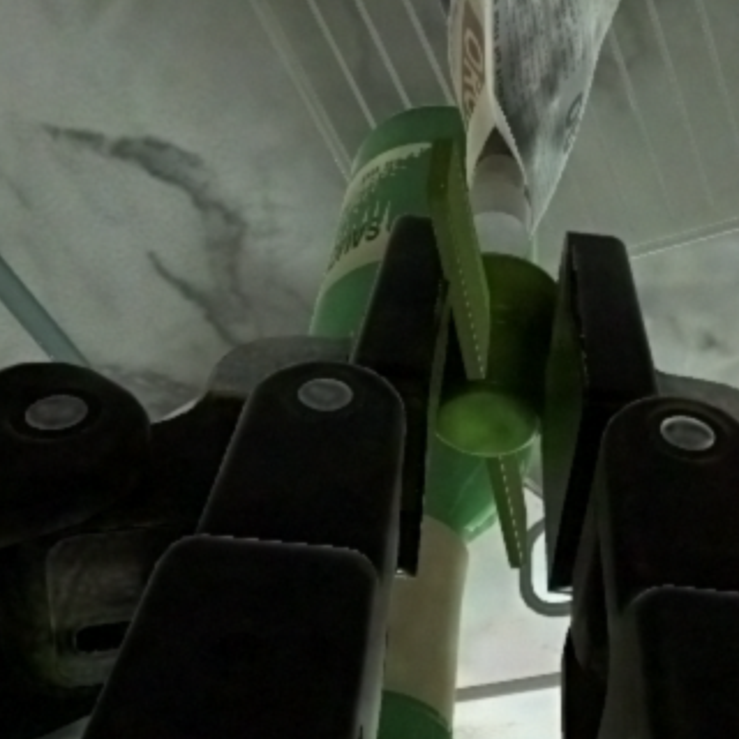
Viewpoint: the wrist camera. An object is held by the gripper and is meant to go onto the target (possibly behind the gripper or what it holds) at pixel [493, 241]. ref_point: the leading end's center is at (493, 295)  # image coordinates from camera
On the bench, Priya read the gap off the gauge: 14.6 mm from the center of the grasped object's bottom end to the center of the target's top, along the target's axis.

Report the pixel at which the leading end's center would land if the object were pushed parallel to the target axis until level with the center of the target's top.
(497, 226)

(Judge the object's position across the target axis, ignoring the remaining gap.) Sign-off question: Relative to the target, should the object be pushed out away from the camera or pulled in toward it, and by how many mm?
Out away from the camera, 2 mm

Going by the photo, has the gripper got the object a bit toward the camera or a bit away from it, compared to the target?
A bit toward the camera, 2 mm.

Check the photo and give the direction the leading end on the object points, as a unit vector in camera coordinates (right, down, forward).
[0.07, -0.71, 0.70]

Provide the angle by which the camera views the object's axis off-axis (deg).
44.6 degrees

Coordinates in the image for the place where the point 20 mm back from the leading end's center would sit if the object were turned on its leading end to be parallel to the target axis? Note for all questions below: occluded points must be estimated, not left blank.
(486, 410)

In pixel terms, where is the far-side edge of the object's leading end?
(490, 342)

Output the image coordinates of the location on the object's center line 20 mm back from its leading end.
(484, 421)

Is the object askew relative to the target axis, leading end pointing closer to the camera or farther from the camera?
closer
